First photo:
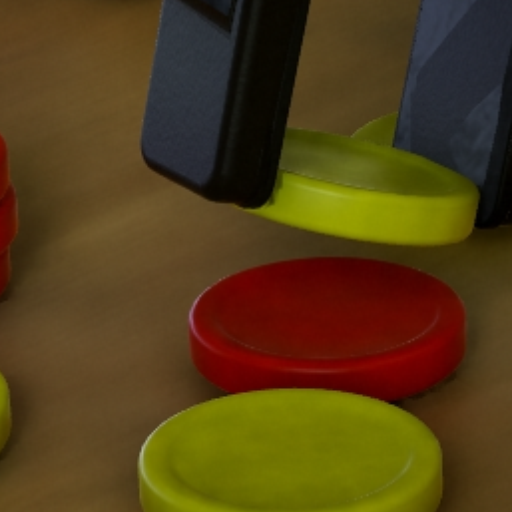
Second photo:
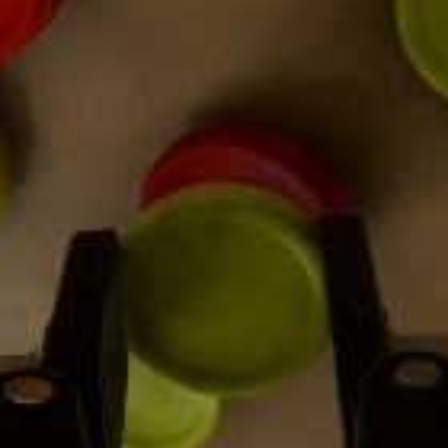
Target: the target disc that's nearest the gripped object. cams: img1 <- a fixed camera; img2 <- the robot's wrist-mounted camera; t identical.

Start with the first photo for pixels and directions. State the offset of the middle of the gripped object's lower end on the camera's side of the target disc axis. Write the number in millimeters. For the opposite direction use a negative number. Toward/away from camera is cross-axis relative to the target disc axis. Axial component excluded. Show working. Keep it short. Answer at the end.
The first photo: leading end at [332, 207], target disc at [326, 307]
The second photo: leading end at [223, 280], target disc at [238, 232]
Let g be the gap along the axis, d the offset away from the first photo's camera, and s the offset to the right in the first photo
s ≈ 1.0 mm
In the first photo it looks 11.3 mm out along the axis: 0.91 g + 0.4 d = 11.3
In the second photo it looks 7.1 mm out along the axis: 0.59 g - 0.81 d + 0.03 s = 7.1
Solving: g = 12.3 mm, d = 0.2 mm
Answer: -0.2
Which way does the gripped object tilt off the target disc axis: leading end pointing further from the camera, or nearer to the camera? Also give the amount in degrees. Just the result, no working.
10° nearer
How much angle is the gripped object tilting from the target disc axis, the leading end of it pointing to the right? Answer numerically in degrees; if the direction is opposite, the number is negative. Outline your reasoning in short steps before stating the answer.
Leading end at [332, 207]
10 mm back along its center line: [350, 122]
If it were straight, that would be at [330, 125]
The difference has a component of 19.8 px to the right
At about 8.93 px/mm, that's 19.8 / 8.93 = 2.2 mm
Its tail end leans asin(2.2 / 10) = 13° that way, so its leading end points to the left
Answer: -13
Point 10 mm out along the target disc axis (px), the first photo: [324, 226]
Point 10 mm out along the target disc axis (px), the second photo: [221, 269]
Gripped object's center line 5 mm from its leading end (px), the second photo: [224, 299]
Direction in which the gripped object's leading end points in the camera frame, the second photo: [0.08, -0.32, 0.94]
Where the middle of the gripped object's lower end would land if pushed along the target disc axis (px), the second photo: [245, 234]
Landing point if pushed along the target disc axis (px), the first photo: [335, 306]
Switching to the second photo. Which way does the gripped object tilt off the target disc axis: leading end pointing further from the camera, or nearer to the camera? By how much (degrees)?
10° further
